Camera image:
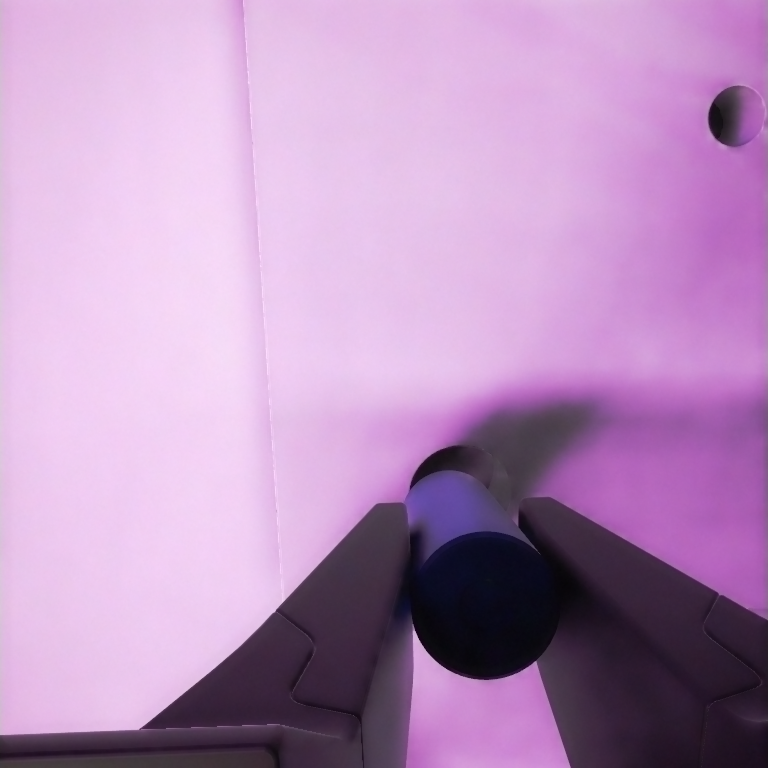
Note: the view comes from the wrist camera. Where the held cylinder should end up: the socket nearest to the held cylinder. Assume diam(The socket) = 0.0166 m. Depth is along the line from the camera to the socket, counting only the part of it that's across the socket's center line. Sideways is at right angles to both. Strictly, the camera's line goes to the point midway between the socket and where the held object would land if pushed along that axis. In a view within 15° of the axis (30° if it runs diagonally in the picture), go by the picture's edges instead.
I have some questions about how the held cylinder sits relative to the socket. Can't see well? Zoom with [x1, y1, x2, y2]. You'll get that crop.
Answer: [200, 340, 620, 760]
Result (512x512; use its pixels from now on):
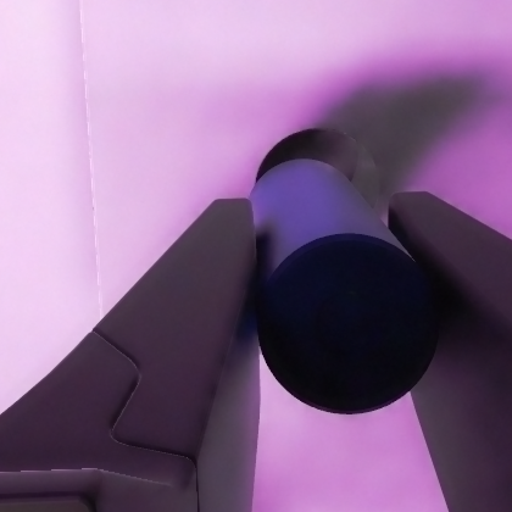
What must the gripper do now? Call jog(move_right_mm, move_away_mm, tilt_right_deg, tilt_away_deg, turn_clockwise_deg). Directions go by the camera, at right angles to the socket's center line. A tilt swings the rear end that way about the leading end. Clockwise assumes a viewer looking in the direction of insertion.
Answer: jog(3.3, -1.7, 0, 11, 0)
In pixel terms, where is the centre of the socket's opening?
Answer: (317, 188)
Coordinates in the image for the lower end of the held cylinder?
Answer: (303, 216)
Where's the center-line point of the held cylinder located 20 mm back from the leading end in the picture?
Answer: (317, 249)
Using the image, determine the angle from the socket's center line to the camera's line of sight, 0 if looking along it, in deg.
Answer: 22°
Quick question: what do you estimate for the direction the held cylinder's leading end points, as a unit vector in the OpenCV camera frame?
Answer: [0.00, -0.03, 1.00]
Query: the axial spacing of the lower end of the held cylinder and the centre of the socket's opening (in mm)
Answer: 3 mm
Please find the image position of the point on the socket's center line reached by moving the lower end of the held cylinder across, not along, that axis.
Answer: (320, 195)
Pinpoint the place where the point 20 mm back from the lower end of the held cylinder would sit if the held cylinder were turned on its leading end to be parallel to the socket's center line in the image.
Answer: (329, 280)
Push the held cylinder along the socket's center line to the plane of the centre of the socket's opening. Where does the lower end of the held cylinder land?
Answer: (300, 209)
